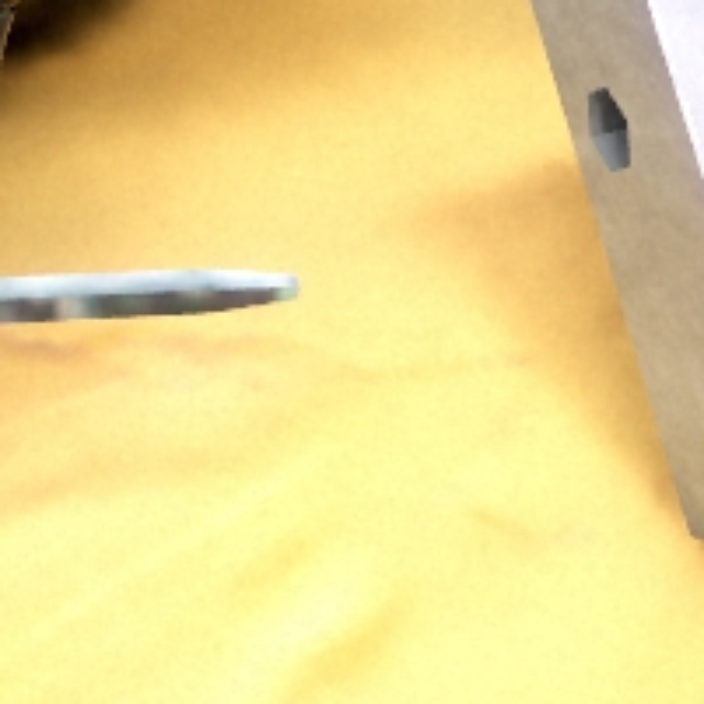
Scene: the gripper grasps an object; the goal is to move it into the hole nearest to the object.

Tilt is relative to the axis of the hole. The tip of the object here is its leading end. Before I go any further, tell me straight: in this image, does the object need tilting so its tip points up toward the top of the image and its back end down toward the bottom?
Yes
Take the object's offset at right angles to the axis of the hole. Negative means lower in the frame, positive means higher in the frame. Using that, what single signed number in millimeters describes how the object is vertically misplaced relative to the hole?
-7.2 mm
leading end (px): (296, 287)
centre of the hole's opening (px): (608, 129)
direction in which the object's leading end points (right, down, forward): [0.96, 0.01, 0.28]
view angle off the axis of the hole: 63.2 deg
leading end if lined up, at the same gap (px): (280, 206)
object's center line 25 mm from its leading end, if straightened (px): (19, 356)
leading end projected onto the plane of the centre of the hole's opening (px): (622, 206)
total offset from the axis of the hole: 7.4 mm
